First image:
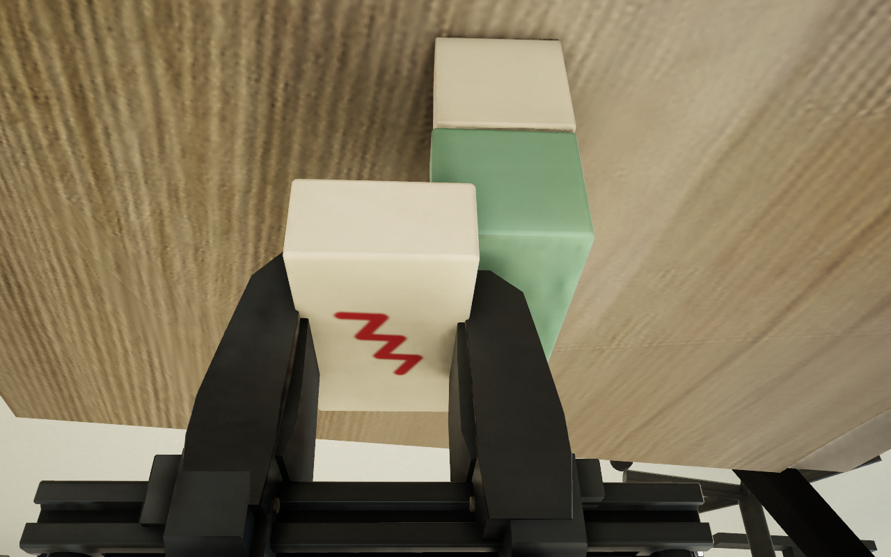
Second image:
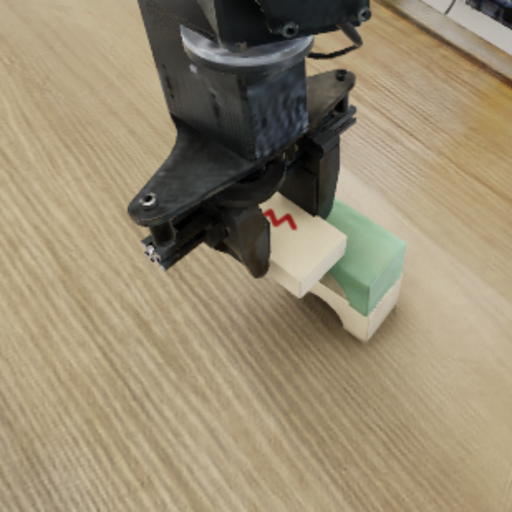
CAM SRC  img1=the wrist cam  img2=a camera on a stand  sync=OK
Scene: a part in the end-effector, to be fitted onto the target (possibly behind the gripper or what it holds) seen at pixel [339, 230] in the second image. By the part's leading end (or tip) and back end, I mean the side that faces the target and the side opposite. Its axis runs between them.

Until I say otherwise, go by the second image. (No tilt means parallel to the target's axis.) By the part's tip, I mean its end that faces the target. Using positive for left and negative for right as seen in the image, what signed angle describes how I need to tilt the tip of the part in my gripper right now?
-2°

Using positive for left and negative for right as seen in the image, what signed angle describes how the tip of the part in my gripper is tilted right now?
2°

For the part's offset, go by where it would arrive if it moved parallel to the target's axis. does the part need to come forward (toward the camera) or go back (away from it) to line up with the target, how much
back, 4 mm

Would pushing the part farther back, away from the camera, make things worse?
No

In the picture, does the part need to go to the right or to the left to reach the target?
It needs to go to the right.

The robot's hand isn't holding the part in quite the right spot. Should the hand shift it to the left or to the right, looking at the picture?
It should shift it to the right.

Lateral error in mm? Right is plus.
-30 mm

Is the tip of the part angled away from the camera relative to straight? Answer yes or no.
yes

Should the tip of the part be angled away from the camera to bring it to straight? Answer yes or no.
no
